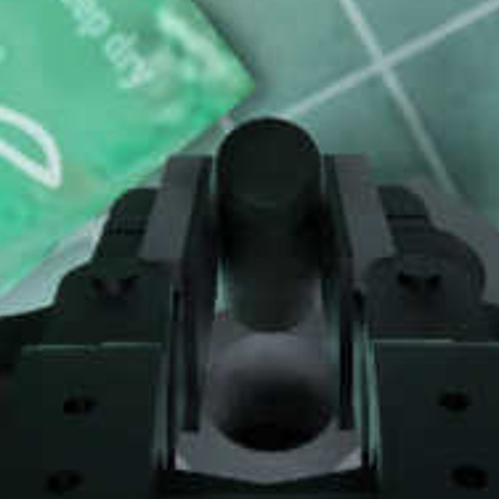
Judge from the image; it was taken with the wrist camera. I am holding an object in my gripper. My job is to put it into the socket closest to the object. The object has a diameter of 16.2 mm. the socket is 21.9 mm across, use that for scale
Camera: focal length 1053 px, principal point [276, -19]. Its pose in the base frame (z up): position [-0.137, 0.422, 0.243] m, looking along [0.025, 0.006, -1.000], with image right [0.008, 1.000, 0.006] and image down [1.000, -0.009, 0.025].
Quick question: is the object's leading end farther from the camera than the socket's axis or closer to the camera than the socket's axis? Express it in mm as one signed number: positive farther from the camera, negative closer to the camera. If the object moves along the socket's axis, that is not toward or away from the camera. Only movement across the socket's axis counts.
10.1
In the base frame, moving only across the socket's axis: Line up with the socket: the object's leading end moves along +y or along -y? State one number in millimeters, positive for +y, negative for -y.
0.1
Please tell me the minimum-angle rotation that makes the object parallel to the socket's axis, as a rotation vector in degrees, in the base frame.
[0, -19, 0]
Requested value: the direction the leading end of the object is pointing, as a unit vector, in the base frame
[0.63, 0.00, -0.78]
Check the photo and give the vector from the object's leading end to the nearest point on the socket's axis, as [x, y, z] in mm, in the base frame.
[5.4, 0.1, 8.6]
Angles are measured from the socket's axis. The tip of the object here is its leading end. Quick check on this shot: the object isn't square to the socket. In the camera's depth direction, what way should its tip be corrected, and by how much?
Toward the camera, 19°
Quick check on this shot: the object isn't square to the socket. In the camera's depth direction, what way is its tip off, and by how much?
Away from the camera, 19°
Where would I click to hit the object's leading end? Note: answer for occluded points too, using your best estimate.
[270, 283]
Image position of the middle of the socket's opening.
[271, 389]
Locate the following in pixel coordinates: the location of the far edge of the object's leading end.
[269, 236]
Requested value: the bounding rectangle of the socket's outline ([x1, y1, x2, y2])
[203, 332, 340, 452]
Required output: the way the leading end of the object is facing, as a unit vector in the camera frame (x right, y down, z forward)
[0.00, 0.61, 0.79]
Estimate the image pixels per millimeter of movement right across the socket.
6.2
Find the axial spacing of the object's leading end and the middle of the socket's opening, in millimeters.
13.2
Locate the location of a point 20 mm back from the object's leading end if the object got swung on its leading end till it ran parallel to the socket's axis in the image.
[269, 194]
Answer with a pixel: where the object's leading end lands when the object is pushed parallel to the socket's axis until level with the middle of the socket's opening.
[270, 336]
